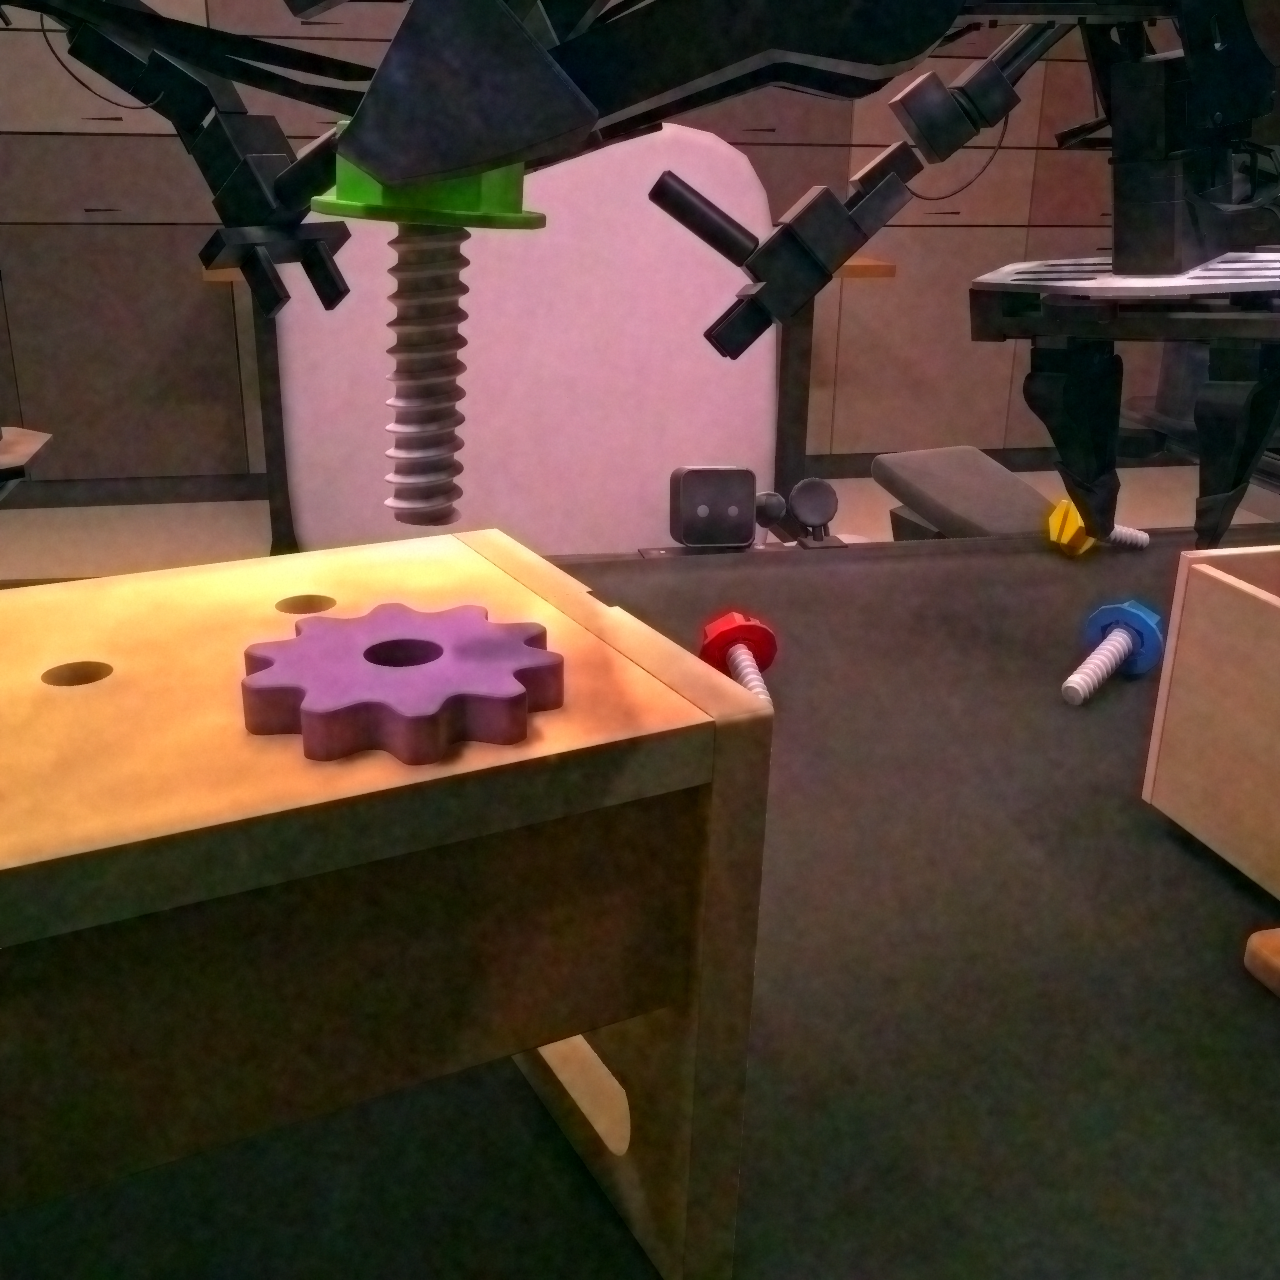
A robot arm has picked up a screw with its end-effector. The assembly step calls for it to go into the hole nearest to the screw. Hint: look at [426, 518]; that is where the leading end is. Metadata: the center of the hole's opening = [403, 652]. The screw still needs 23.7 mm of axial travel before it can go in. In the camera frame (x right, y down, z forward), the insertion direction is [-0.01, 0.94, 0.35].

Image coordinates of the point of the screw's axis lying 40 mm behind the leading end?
[432, 264]
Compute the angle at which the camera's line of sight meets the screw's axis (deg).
76 deg
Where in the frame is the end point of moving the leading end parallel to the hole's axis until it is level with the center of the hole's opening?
[432, 654]
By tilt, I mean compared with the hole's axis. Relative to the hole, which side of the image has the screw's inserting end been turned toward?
Left
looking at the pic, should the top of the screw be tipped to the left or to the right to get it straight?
left
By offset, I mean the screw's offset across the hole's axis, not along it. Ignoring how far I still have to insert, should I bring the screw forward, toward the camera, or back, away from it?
I should bring it back.
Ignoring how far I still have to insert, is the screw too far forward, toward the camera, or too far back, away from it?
It's too far forward.
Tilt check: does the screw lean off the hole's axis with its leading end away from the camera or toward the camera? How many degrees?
toward, 1 deg
